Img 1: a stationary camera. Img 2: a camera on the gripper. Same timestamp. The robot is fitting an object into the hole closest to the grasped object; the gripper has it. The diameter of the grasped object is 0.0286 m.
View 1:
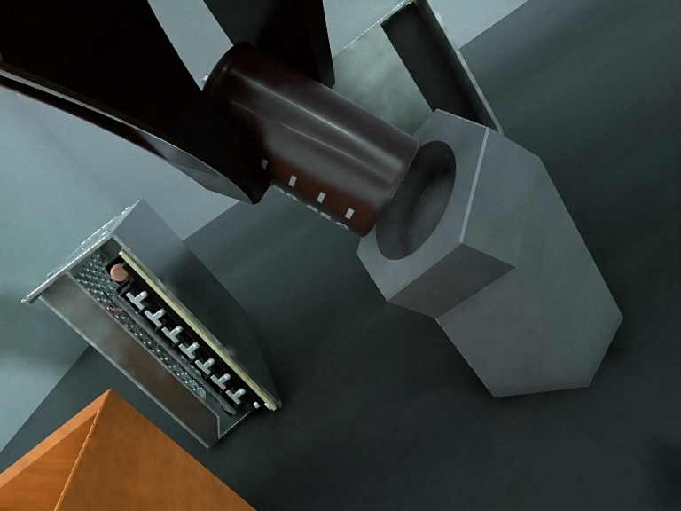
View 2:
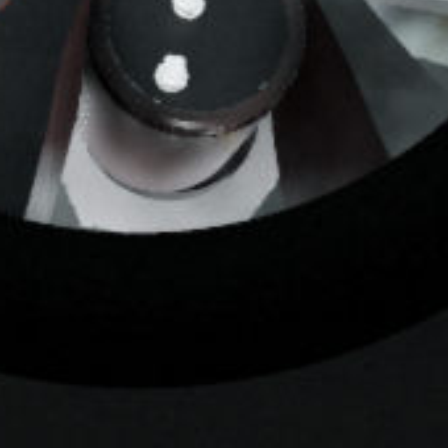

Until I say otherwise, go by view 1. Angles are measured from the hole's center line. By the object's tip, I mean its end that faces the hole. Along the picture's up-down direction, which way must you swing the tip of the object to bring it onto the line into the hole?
Upward
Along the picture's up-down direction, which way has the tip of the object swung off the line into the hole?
Downward
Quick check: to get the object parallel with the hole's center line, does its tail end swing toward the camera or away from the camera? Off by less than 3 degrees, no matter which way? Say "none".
toward
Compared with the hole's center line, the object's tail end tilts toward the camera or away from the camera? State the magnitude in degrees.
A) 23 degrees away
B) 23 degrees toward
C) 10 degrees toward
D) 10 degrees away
A
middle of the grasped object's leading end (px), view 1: (391, 191)
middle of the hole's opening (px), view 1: (411, 200)
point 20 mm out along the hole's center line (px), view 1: (347, 169)
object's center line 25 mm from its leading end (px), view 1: (307, 142)
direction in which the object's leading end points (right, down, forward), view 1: [0.87, 0.49, 0.03]
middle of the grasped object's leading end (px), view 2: (160, 114)
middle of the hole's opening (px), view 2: (167, 111)
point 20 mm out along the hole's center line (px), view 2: (148, 118)
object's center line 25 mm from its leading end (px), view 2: (176, 75)
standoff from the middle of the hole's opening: 6 mm
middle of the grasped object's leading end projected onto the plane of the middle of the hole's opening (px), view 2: (165, 112)
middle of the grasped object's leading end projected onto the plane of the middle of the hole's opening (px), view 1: (411, 201)
